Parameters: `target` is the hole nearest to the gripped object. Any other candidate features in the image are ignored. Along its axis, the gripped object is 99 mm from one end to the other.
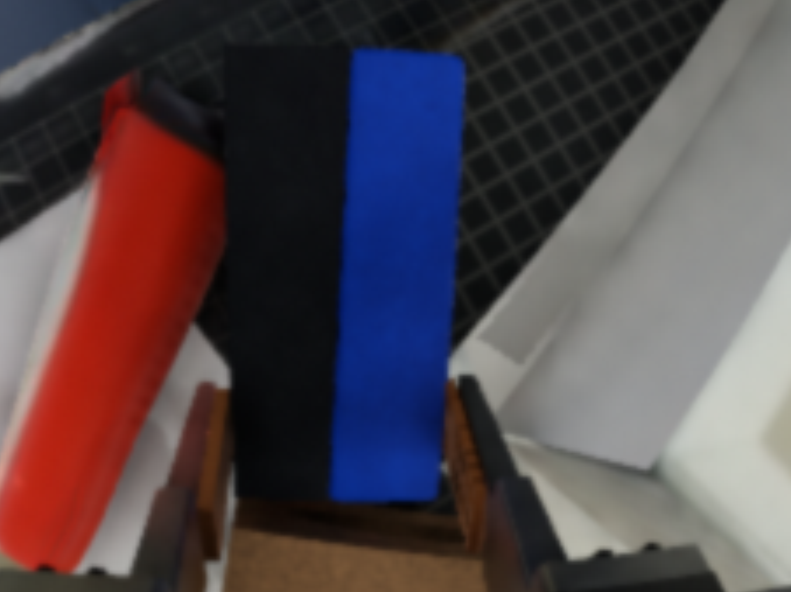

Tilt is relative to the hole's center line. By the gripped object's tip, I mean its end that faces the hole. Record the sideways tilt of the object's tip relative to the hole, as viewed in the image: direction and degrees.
Right, 8.6°
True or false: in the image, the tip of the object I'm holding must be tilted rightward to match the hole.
False
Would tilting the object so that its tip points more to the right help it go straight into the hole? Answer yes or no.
no
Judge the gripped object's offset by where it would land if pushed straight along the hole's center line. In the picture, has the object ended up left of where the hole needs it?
Yes
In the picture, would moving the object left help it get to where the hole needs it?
No
